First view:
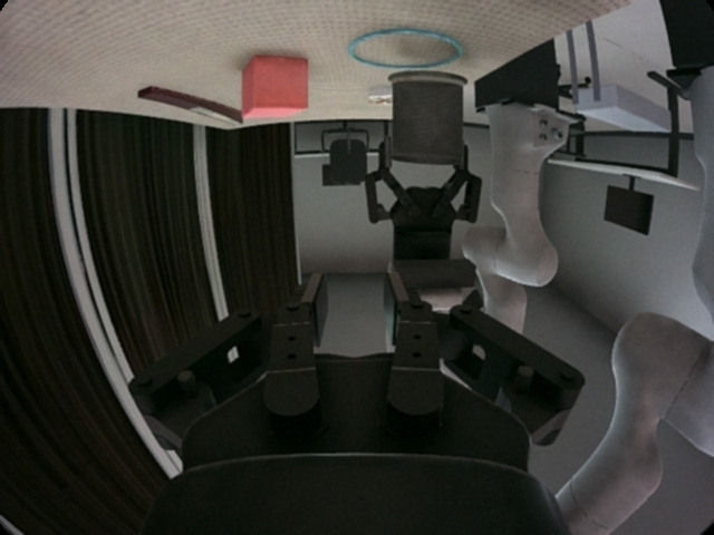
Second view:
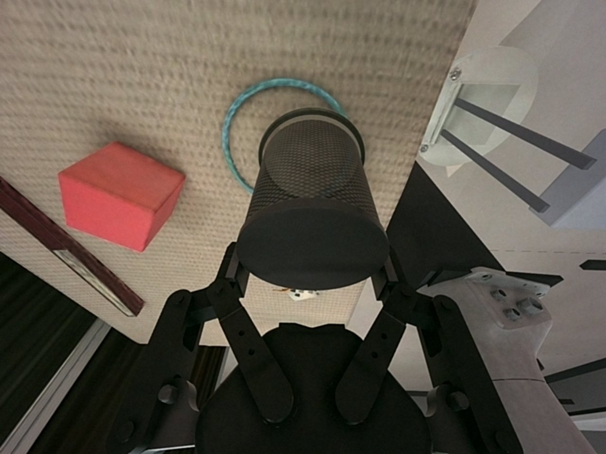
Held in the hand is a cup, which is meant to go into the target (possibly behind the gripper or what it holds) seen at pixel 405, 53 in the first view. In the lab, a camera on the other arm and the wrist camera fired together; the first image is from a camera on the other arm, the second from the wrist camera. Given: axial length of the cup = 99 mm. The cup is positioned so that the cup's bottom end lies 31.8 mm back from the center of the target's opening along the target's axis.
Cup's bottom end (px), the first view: (427, 77)
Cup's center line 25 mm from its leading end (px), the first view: (427, 98)
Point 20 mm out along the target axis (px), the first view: (405, 68)
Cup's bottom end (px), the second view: (311, 162)
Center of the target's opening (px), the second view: (287, 156)
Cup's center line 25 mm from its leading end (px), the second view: (310, 179)
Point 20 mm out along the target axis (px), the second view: (286, 165)
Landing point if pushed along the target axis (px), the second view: (311, 147)
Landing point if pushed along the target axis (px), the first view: (426, 52)
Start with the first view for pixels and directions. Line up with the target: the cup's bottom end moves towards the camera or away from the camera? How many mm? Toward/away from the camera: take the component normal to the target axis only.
4.6 mm away
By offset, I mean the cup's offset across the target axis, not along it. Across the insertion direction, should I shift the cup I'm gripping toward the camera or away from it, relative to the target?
I should shift it away from the camera.
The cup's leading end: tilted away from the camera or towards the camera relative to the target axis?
Towards
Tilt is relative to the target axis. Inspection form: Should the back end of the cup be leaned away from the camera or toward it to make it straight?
The back end should be leaned 7° toward the camera.
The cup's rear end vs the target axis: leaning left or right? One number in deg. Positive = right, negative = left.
-1
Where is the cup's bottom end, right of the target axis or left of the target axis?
Right
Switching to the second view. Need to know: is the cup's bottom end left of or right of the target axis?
Right
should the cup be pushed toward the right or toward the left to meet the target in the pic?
toward the left
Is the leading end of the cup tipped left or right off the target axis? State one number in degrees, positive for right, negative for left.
-1
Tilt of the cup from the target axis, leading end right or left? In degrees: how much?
1° left
